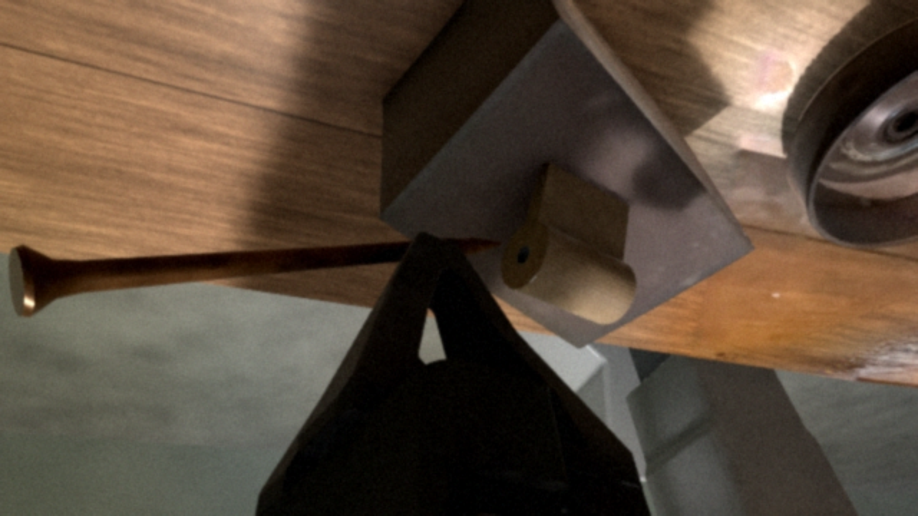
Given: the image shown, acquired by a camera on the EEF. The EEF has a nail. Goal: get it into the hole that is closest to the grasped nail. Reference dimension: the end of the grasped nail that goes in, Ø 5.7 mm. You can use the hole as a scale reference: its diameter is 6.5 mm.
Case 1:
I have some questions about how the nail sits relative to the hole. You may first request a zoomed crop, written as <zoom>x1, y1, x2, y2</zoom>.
<zoom>440, 160, 590, 310</zoom>
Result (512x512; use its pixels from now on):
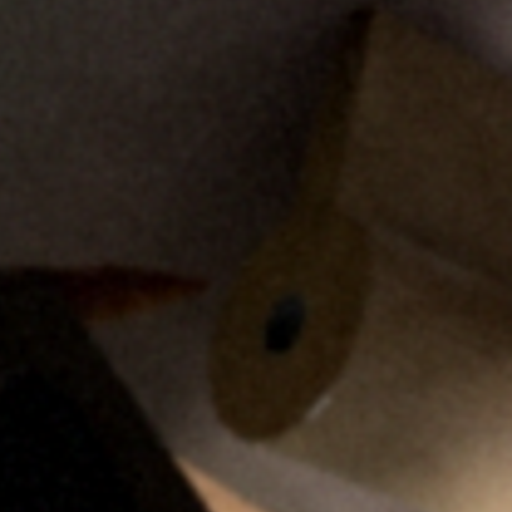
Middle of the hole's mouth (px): (284, 324)
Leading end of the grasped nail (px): (202, 285)
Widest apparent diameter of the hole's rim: 64 px
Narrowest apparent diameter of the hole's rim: 35 px
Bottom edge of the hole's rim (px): (271, 353)
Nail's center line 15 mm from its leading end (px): (104, 293)
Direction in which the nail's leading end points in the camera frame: [0.67, -0.07, 0.74]
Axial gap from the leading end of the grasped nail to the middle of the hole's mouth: 12.2 mm
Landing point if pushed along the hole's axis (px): (297, 326)
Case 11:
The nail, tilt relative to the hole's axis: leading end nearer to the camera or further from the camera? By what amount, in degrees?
Further, 25 deg
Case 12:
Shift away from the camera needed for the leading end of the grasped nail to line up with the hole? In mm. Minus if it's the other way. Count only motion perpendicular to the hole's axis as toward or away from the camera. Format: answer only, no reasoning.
2.4
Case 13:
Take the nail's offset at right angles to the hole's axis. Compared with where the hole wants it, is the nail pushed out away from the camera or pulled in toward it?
Pulled in
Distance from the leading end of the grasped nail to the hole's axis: 2.4 mm
